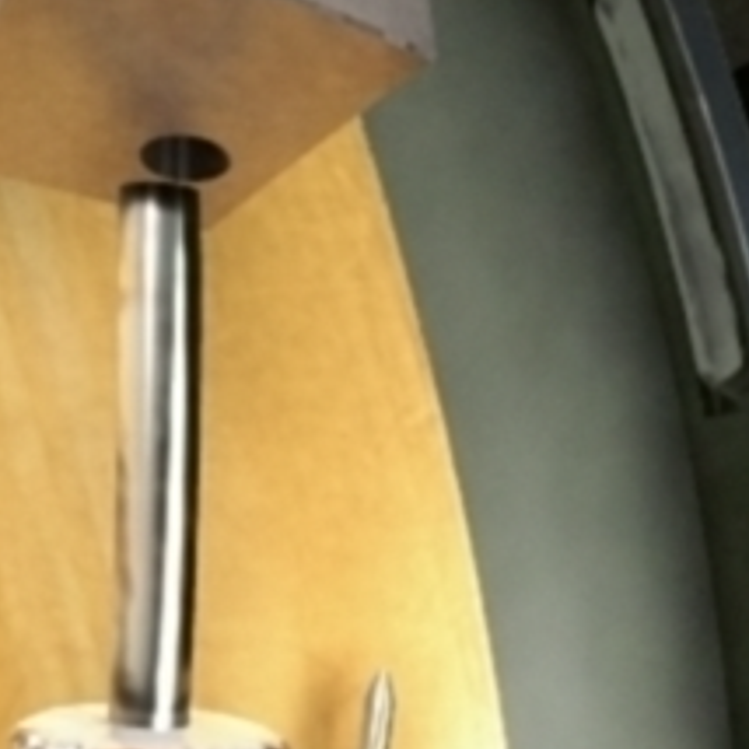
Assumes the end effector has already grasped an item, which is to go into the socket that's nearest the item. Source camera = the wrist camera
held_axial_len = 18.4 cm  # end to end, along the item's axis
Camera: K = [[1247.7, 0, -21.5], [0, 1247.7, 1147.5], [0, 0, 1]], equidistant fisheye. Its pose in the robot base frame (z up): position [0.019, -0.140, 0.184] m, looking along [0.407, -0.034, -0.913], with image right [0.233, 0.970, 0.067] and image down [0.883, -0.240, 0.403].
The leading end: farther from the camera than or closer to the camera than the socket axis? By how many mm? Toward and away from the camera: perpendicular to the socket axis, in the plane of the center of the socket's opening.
2.0 mm closer
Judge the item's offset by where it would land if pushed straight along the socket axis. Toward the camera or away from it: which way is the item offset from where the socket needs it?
Toward
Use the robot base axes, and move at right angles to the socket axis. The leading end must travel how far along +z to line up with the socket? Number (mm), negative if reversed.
-1.4
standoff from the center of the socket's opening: 5.6 mm
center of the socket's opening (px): (184, 159)
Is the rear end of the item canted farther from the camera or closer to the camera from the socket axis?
farther
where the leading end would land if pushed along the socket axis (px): (159, 147)
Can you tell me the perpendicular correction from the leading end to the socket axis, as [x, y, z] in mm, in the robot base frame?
[1.1, 2.7, -1.4]
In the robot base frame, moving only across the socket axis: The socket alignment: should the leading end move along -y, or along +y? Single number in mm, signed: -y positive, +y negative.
-2.7
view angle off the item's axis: 75°
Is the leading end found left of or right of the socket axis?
left
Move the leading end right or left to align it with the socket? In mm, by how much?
2.6 mm right
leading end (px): (159, 190)
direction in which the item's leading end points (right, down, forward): [0.00, -0.87, -0.49]
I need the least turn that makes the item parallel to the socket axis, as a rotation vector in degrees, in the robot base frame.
[-5, -18, -4]
